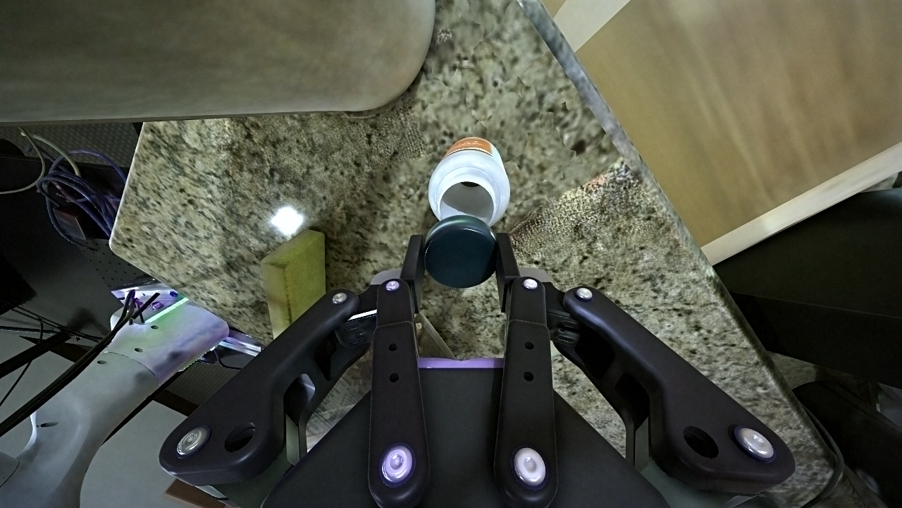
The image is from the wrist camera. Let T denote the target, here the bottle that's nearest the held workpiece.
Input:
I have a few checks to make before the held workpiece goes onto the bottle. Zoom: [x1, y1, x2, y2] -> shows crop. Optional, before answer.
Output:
[380, 140, 560, 320]
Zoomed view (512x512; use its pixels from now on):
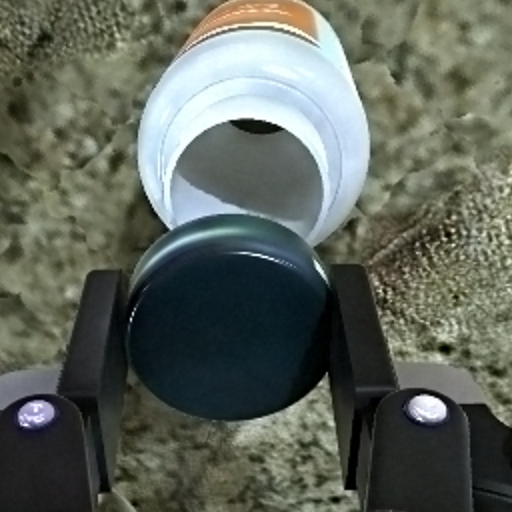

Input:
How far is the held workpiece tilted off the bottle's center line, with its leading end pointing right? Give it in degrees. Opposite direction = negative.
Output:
-7

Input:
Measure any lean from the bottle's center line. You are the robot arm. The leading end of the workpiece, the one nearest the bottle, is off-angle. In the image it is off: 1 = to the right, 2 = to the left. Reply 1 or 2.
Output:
2

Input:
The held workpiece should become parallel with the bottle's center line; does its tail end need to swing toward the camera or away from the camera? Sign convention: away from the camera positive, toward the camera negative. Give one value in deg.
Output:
-4

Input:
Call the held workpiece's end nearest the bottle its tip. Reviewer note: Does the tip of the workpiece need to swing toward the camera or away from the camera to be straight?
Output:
The tip needs to swing 4° away from the camera.

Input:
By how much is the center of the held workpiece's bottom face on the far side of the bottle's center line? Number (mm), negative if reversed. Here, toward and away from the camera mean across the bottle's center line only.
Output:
21

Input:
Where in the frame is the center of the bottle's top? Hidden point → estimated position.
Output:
[245, 195]

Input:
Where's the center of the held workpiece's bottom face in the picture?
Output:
[229, 304]

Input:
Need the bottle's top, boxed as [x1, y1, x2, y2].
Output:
[163, 111, 330, 271]

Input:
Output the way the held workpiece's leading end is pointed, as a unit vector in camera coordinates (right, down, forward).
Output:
[-0.01, -0.56, 0.83]

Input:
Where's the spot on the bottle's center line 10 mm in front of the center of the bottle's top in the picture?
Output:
[243, 214]

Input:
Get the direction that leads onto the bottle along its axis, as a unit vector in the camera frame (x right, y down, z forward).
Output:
[0.10, -0.49, 0.86]

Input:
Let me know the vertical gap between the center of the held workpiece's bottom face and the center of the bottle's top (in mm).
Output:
5 mm

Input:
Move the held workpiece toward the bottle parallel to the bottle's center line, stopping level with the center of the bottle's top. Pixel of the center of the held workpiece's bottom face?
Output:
[230, 292]
